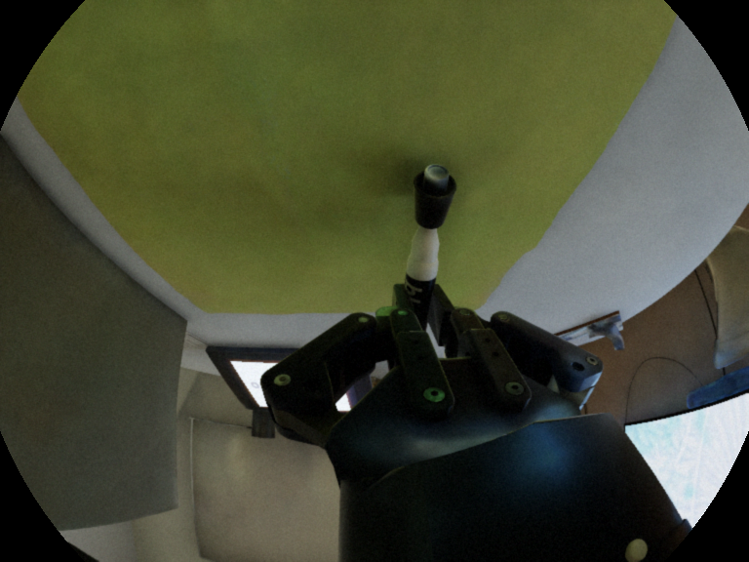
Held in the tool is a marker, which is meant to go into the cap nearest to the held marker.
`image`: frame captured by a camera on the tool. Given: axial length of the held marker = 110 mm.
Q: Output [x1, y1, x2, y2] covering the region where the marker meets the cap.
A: [380, 180, 490, 290]
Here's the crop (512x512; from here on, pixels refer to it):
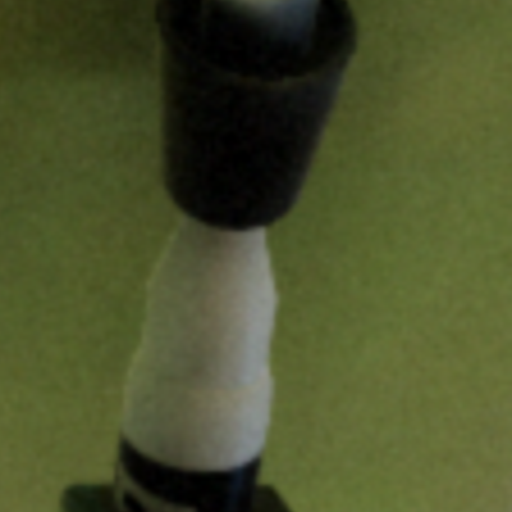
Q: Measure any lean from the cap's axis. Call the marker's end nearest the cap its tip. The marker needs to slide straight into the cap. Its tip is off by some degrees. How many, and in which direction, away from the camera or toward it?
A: 28 degrees, away from the camera.
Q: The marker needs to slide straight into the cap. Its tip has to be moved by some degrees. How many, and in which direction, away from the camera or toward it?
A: 28 degrees, toward the camera.
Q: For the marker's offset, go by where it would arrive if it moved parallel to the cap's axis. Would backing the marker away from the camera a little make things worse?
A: No
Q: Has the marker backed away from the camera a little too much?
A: No
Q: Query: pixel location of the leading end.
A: [223, 210]
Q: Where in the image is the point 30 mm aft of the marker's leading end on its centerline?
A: [191, 439]
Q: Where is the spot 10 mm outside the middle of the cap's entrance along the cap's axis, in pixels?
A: [221, 230]
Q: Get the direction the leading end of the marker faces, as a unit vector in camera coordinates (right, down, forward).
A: [0.03, -0.81, -0.59]
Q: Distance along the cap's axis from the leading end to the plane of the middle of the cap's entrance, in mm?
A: 3 mm
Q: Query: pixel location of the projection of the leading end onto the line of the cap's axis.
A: [228, 194]
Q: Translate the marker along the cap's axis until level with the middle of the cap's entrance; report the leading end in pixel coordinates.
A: [226, 190]
